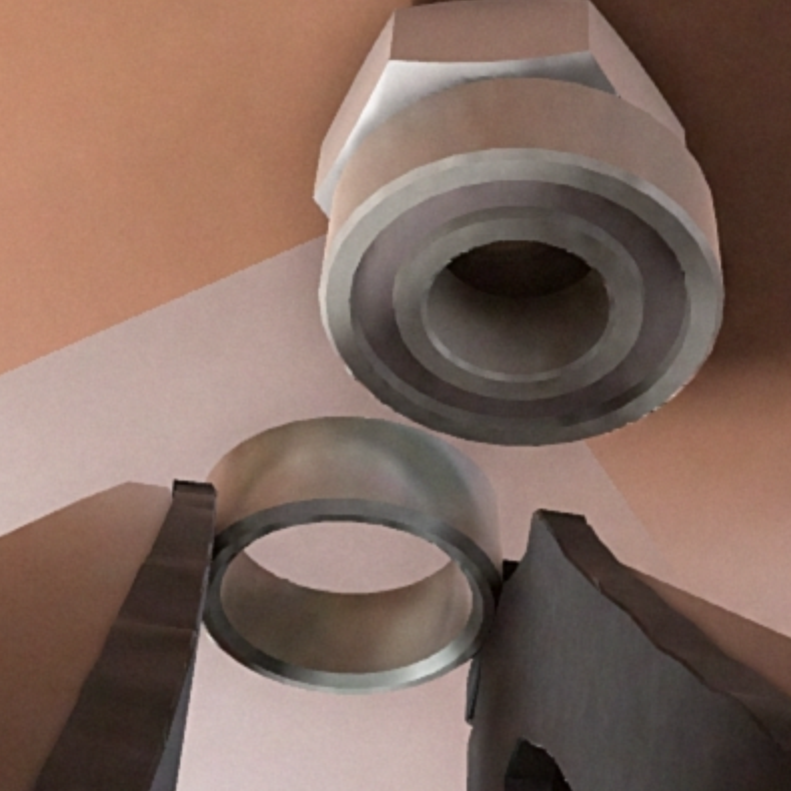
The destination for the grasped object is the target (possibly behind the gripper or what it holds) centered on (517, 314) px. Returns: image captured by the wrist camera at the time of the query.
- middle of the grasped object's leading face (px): [348, 511]
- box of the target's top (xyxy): [318, 153, 724, 454]
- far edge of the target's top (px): [498, 453]
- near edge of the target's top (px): [539, 153]
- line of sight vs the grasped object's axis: 50°
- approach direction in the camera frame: [0.14, -0.65, 0.75]
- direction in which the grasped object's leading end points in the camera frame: [0.07, -0.67, 0.74]
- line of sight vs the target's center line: 42°
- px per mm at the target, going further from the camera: 13.9
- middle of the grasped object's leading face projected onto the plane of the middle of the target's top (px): [353, 474]
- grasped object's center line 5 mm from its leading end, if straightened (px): [339, 578]

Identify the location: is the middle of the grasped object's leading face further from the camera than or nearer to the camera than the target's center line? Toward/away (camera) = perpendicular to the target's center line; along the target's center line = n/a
further

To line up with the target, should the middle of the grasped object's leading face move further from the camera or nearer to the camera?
nearer

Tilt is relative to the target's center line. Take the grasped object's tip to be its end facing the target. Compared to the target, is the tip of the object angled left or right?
Left.

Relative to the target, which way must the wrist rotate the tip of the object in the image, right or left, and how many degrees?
Right, 4 degrees

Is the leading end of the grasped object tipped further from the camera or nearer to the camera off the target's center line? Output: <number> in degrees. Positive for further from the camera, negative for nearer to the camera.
-1
